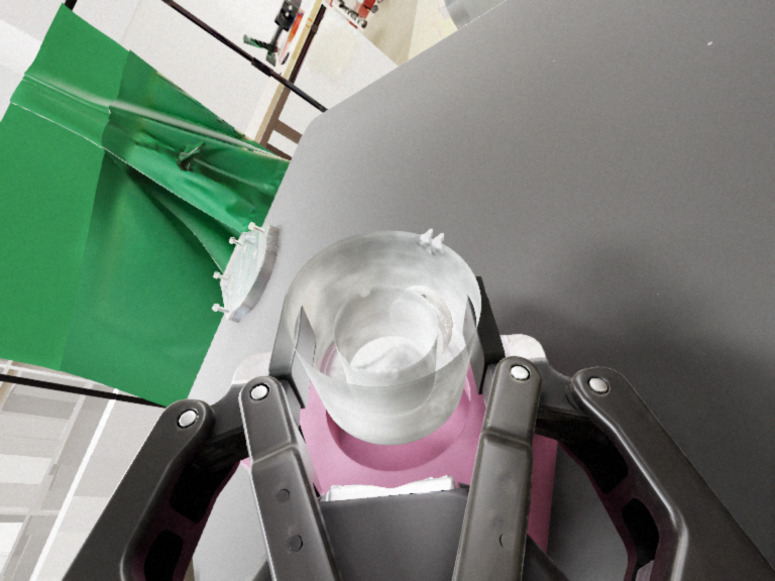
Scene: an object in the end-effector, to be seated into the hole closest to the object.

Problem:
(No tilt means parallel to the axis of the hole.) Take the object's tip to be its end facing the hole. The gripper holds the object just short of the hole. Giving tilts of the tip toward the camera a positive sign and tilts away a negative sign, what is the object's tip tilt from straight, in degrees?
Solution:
-7.2°
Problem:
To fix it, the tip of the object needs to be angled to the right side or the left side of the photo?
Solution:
It needs to be angled to the right side.
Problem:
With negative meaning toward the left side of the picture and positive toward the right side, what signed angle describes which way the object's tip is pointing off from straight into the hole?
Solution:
-6.0°
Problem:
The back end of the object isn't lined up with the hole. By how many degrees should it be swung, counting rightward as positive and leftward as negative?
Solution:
-6.0°
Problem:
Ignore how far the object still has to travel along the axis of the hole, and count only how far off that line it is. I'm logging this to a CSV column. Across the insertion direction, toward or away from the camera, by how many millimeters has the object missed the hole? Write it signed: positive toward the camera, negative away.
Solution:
-6
